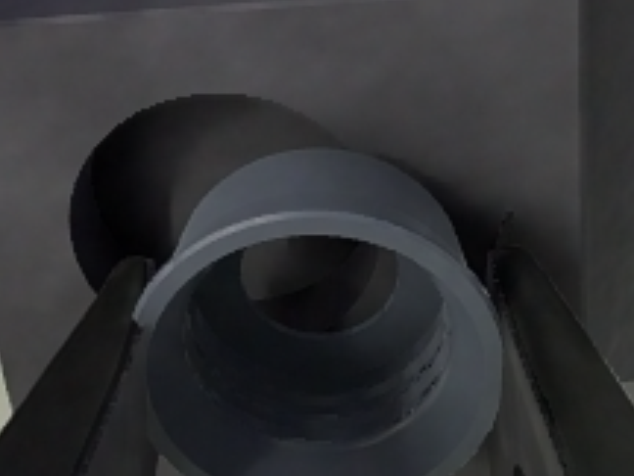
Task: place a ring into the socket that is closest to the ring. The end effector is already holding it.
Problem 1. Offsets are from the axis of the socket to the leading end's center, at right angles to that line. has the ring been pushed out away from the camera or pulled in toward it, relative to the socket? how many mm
pushed out away from the camera, 2.1 mm
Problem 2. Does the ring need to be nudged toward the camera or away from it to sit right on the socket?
Toward it
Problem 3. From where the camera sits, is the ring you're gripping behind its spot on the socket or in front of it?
Behind
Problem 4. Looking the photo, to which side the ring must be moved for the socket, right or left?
Left
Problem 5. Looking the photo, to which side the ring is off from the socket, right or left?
Right
